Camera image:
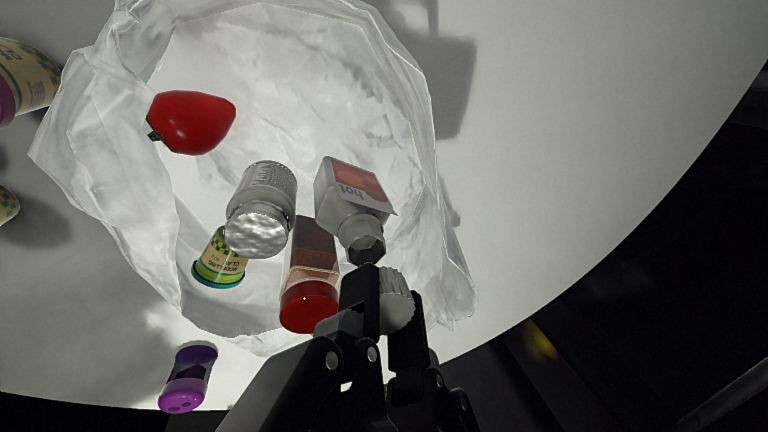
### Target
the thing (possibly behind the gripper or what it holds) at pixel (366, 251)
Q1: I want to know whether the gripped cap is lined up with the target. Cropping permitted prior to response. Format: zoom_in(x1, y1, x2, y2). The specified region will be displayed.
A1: zoom_in(320, 220, 460, 360)
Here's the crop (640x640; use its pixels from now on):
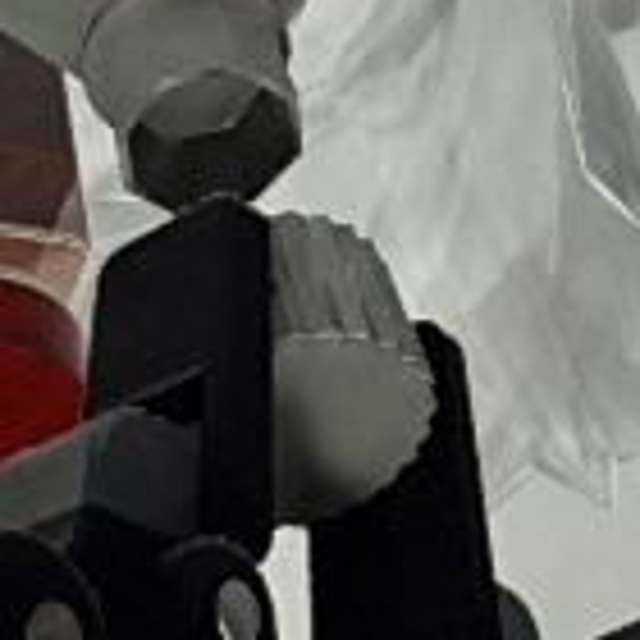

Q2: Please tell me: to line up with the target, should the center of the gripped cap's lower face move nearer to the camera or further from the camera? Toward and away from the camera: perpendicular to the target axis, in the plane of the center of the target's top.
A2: Nearer

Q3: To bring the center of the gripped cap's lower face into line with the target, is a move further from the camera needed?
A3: No

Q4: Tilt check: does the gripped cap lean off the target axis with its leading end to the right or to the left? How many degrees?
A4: 0 degrees

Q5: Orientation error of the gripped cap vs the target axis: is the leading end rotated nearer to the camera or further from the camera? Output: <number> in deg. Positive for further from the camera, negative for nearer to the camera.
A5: 2

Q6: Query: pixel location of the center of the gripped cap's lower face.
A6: [261, 313]

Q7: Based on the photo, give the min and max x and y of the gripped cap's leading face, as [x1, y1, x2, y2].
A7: [126, 209, 390, 407]

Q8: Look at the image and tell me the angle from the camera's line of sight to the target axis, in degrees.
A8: 42

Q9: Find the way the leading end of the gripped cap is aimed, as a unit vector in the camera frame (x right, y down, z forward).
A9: [-0.24, -0.50, 0.83]

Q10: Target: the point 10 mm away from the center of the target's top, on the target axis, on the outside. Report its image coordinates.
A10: [226, 191]

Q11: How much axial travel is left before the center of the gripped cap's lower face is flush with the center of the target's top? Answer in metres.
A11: 0.0266 m

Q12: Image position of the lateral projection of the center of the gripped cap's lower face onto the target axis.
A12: [254, 285]

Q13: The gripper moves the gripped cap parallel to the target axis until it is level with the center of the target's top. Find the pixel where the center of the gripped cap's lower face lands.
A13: [218, 170]

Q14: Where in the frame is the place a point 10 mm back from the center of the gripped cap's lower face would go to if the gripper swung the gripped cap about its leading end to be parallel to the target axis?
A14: [280, 379]
